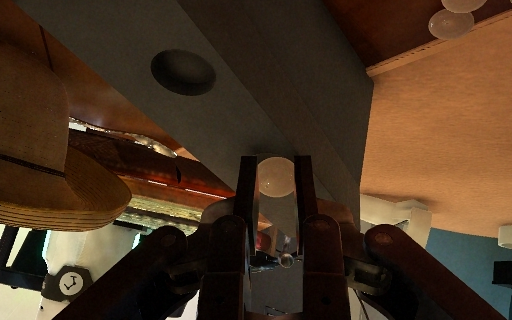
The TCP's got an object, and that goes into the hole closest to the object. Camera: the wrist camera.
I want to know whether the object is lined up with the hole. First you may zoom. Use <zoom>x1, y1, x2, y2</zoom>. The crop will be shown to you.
<zoom>230, 110, 360, 240</zoom>
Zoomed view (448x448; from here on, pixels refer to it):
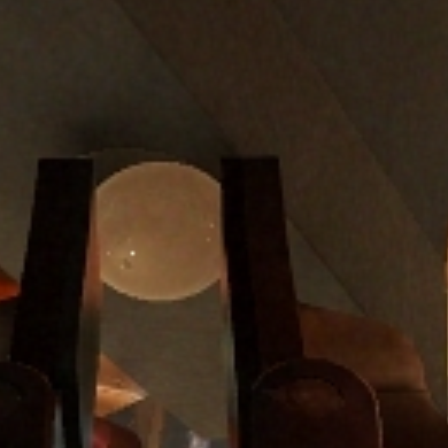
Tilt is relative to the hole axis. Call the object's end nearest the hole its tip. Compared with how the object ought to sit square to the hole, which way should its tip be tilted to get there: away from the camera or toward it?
Toward it
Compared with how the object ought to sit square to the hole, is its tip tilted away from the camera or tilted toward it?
Away from the camera
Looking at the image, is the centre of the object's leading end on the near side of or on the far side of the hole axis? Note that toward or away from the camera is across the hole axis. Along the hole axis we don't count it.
Near side
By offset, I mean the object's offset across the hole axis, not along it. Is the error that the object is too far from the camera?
No
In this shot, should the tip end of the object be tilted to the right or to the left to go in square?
It should be tilted to the right.
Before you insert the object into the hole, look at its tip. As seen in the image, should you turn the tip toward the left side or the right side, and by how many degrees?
The right side, 2 degrees
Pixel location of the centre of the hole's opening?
[136, 194]
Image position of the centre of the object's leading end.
[160, 212]
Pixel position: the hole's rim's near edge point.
[140, 148]
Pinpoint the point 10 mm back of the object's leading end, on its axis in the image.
[158, 263]
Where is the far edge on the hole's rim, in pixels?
[132, 235]
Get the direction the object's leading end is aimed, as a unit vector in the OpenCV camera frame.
[0.06, -0.59, 0.81]
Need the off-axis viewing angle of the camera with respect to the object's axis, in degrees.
38°
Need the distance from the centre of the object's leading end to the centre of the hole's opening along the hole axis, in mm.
5.3 mm
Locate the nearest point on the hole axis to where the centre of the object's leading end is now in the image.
[132, 229]
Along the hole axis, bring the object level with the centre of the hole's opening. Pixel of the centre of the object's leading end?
[164, 176]
